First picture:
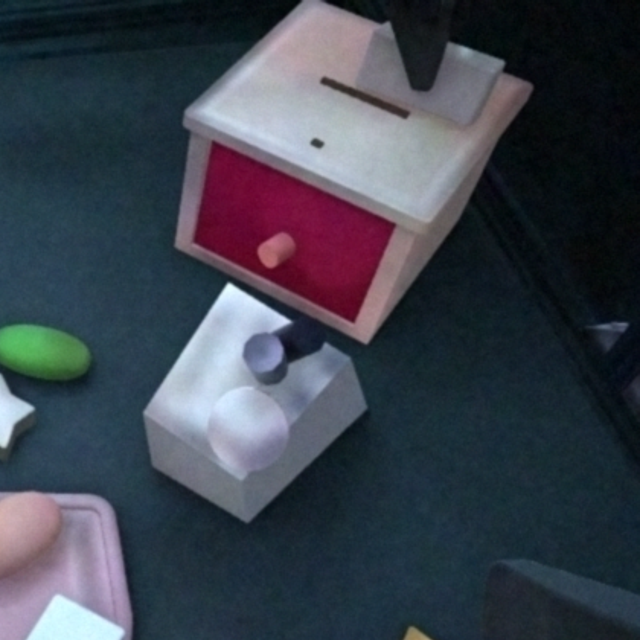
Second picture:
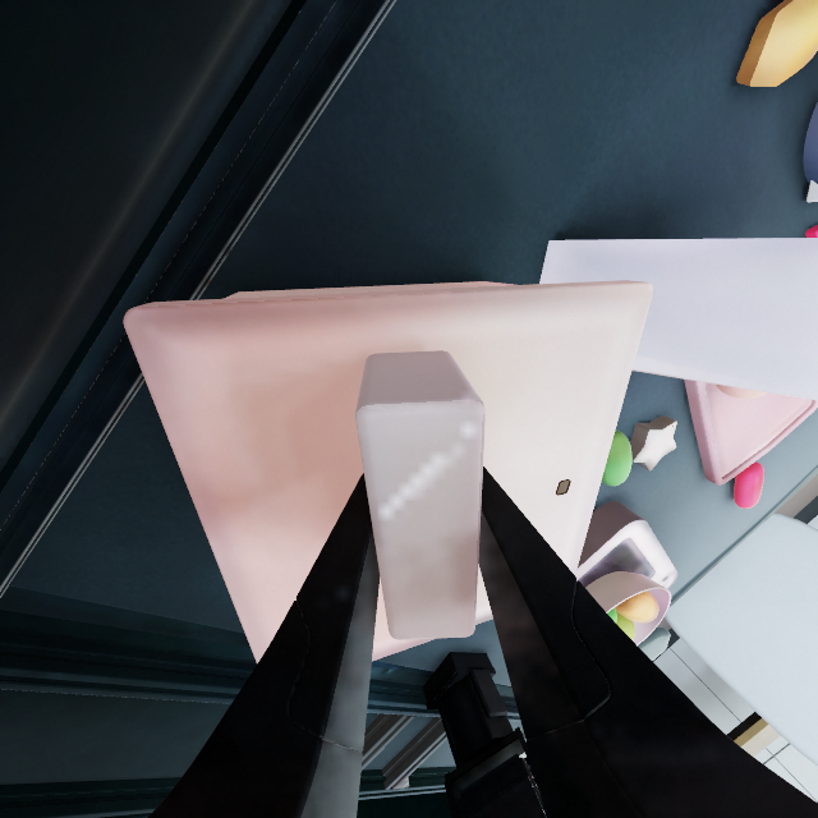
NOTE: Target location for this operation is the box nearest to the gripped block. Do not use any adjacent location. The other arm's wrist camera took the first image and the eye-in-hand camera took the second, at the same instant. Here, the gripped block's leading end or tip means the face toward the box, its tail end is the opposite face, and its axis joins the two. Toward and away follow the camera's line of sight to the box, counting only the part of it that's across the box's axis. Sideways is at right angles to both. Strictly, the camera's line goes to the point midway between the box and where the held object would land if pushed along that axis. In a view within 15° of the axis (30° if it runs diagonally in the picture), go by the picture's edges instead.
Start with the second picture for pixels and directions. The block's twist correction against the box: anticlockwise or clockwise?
The twist correction is clockwise.

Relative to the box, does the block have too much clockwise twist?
No.

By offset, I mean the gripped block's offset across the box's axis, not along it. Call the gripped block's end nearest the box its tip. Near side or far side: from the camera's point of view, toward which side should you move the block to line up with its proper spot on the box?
Far side

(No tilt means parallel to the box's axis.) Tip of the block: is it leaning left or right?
Right.

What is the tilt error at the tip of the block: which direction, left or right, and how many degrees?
Right, 14°

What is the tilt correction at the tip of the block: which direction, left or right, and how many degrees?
Left, 14°
